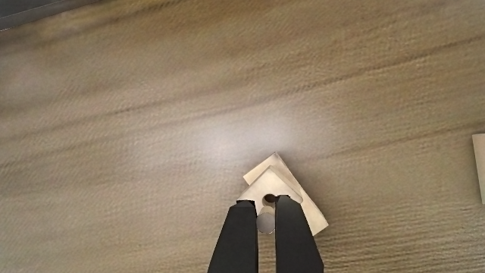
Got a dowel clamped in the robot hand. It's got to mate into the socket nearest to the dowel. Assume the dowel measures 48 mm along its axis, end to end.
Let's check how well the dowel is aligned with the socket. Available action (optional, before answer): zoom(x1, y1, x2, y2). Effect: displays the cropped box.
zoom(220, 140, 320, 240)
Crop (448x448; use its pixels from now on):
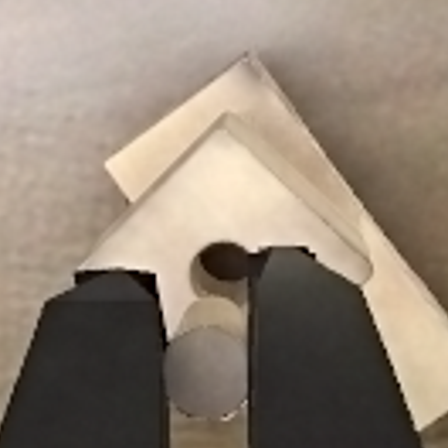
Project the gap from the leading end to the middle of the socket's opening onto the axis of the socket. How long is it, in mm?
Unclear from nearly end-on: roughly 0 to 19 mm. A look from the side would help.
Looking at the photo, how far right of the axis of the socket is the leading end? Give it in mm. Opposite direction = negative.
-1.3
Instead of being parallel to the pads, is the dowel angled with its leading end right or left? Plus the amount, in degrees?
0 deg
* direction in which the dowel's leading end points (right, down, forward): [0.10, 0.17, 0.98]
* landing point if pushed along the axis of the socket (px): (214, 323)
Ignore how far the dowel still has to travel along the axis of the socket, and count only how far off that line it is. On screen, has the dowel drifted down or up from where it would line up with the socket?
Down
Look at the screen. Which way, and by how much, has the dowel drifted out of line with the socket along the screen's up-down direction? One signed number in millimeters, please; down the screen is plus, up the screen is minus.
+6.4 mm
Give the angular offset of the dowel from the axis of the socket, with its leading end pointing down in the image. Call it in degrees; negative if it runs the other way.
9
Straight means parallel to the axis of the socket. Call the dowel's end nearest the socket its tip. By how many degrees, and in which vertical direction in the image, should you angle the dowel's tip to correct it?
9° up
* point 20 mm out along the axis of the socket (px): (219, 310)
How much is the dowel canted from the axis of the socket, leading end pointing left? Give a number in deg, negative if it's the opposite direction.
2
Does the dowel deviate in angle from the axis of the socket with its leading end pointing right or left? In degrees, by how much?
left, 2 deg
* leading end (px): (213, 331)
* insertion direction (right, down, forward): [0.12, 0.01, 0.99]
